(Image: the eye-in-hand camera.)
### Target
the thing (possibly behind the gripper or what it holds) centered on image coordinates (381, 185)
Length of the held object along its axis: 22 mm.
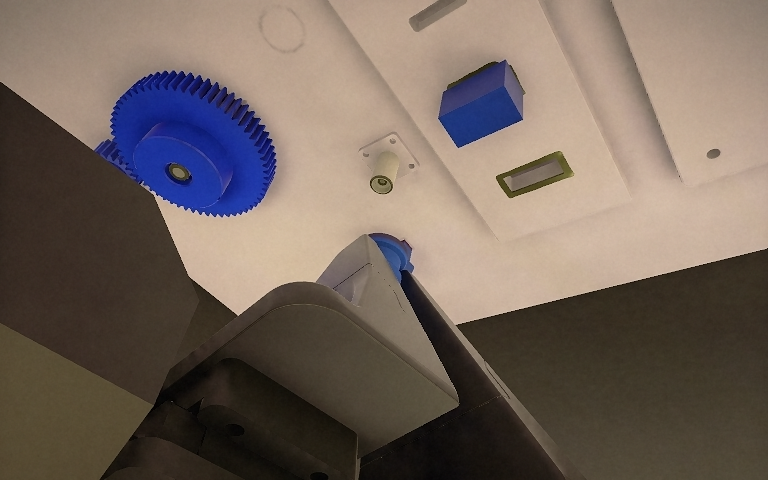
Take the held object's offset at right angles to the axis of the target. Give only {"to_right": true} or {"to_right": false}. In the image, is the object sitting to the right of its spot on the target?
{"to_right": true}
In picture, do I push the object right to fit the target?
No
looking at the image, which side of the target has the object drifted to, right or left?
right
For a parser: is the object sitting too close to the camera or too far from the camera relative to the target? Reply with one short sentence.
It is too close to the camera.
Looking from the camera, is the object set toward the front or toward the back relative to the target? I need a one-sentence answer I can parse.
It is set toward the front.
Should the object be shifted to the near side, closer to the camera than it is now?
No
